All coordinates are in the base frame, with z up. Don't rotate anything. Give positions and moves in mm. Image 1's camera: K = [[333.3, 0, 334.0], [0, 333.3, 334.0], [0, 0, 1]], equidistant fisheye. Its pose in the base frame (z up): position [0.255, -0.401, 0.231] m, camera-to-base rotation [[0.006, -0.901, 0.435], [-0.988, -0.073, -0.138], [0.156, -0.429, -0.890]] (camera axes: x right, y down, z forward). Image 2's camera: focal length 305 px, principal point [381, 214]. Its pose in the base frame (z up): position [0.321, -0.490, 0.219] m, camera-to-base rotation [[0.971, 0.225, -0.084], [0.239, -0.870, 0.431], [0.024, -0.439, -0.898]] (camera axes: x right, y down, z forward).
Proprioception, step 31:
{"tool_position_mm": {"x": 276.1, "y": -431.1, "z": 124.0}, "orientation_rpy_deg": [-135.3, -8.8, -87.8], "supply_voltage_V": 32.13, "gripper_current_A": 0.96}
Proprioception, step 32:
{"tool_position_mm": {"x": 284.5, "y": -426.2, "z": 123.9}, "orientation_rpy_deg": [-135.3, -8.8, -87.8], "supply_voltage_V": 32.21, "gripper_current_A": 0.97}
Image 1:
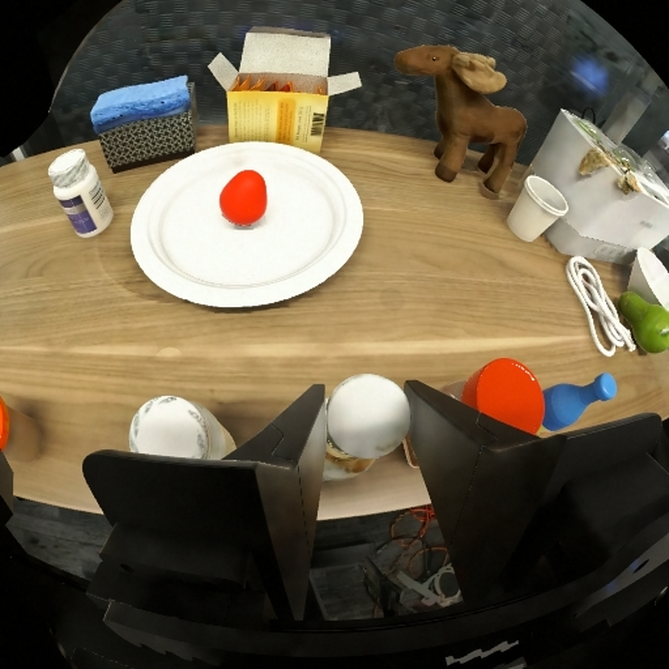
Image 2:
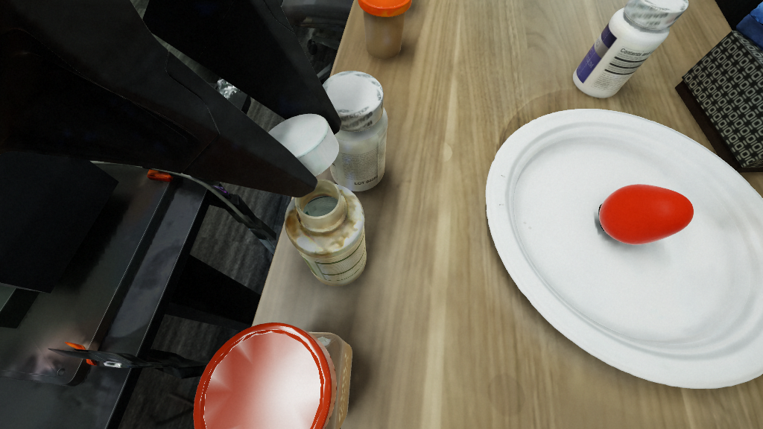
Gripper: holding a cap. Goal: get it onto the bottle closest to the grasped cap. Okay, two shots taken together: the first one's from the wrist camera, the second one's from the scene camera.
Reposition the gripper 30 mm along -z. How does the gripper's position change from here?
{"x": 0.0, "y": 0.0, "z": -30.0}

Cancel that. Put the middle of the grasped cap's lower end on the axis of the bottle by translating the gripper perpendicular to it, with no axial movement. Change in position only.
{"x": -0.3, "y": -0.2, "z": 0.0}
